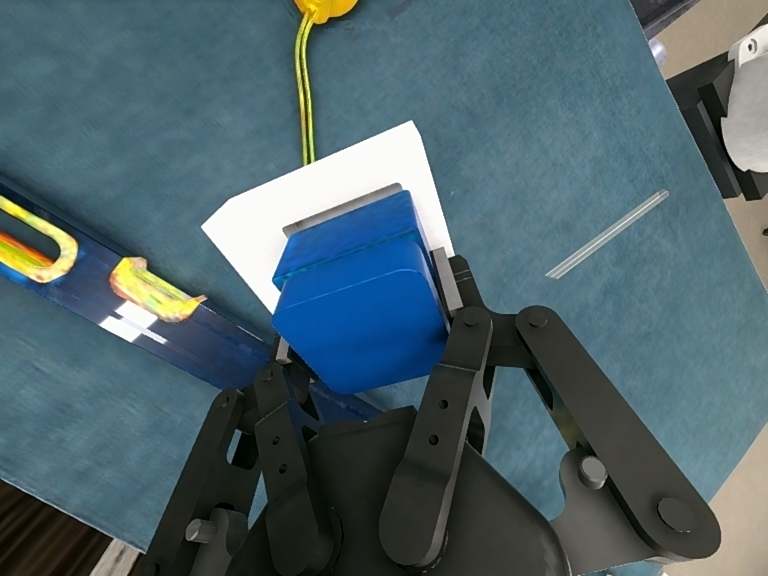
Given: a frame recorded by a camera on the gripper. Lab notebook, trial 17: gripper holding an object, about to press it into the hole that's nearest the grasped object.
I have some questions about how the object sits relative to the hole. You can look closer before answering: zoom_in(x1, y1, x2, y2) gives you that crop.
zoom_in(250, 80, 540, 370)
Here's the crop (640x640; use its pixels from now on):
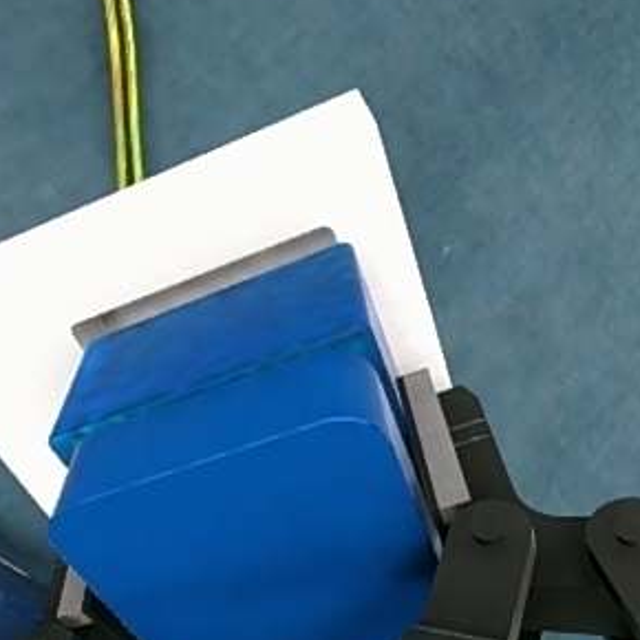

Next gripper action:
Tilt the object's back end 3° closer to the camera, pivoting on its leading end. Shift the object 4.3 mm left and 0.7 mm closer to the camera. Then guide it straight in.

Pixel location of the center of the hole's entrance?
(251, 393)

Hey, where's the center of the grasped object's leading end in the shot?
(269, 405)

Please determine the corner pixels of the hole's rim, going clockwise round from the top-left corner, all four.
(67, 326), (330, 222), (411, 450), (192, 519)

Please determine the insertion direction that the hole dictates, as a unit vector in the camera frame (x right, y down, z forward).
[-0.02, -0.60, 0.80]

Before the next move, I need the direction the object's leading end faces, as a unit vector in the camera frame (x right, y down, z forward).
[-0.02, -0.64, 0.77]

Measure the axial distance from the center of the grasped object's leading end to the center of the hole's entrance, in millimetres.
4.3 mm

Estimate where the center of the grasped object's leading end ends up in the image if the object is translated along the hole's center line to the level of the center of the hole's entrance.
(269, 396)
